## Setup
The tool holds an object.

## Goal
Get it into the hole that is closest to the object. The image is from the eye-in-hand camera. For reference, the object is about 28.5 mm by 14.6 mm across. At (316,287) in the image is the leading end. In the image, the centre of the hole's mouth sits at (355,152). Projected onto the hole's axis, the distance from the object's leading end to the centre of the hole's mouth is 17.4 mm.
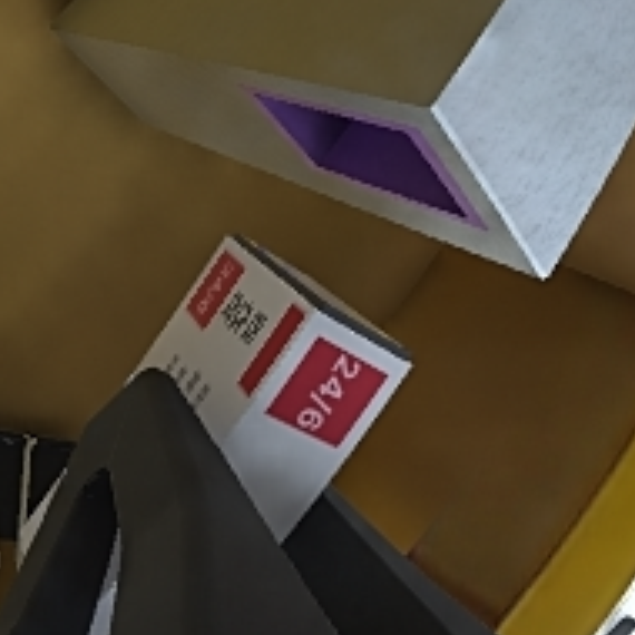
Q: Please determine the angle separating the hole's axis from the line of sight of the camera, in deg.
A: 73

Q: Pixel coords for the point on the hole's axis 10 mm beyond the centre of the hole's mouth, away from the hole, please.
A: (308,213)

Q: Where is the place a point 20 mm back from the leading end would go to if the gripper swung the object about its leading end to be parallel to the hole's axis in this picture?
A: (210,419)

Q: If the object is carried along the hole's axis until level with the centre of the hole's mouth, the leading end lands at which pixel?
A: (400,175)

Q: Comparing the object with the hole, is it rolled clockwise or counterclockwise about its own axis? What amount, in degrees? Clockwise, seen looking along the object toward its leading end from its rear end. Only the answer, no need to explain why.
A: 12 deg counterclockwise

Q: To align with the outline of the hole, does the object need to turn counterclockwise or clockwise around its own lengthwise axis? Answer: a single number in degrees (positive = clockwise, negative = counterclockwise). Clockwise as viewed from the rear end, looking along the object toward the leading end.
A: +12

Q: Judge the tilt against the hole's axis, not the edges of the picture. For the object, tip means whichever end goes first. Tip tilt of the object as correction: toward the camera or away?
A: As correction, the tip should be tilted 10° away from the camera.

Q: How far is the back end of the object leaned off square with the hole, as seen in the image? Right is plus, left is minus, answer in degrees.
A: 4°

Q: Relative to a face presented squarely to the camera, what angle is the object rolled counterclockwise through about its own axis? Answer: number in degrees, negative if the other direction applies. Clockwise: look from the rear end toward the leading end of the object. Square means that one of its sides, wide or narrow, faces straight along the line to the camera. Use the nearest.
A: -31

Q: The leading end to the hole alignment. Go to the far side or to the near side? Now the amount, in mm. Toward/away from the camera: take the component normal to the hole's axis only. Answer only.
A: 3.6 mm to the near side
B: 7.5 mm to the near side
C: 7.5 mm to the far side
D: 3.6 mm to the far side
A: D
